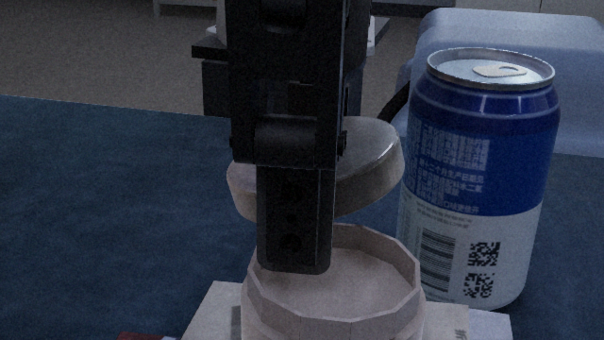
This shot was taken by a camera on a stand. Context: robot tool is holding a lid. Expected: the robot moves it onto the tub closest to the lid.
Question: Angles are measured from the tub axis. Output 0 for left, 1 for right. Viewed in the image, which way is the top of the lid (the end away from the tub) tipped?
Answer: 0

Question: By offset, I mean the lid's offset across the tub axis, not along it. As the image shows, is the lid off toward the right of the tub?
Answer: No

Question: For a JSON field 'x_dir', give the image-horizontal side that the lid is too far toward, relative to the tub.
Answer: left

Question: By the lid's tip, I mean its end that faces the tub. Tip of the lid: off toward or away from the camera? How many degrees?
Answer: Toward, 2°

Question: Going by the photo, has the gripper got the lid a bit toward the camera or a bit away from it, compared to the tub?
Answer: A bit away from the camera, 33.1 mm.
